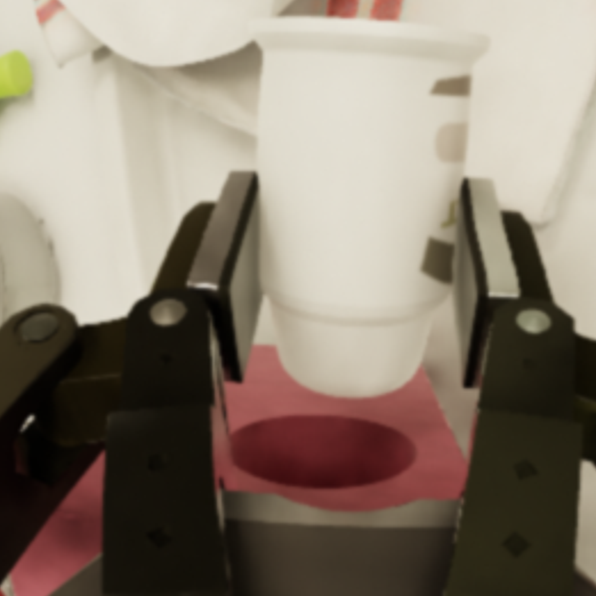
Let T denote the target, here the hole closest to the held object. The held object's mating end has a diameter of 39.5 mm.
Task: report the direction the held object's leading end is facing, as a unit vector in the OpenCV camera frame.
[-0.07, 0.99, 0.15]
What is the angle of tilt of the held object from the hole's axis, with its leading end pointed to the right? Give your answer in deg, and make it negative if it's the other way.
-1
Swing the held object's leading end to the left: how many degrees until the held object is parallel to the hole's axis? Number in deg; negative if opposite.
-1
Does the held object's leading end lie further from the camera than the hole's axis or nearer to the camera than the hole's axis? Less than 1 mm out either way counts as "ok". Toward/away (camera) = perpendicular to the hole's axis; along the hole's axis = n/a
Nearer
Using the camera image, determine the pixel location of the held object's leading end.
(348, 377)
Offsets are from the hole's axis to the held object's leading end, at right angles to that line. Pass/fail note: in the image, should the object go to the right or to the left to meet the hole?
To the left
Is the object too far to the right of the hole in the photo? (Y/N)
Y
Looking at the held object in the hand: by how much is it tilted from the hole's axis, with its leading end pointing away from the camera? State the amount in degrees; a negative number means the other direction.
+8
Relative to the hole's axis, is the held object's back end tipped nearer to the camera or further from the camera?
Nearer
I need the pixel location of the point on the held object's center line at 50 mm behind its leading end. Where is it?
(362, 137)
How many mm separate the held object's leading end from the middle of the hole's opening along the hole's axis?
17.7 mm
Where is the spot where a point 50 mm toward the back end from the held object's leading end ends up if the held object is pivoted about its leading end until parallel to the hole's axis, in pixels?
(357, 136)
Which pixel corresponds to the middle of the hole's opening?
(320, 447)
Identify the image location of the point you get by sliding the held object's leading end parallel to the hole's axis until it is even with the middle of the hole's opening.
(346, 454)
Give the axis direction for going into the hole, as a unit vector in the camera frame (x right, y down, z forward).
[-0.04, 1.00, 0.01]
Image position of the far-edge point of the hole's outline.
(322, 414)
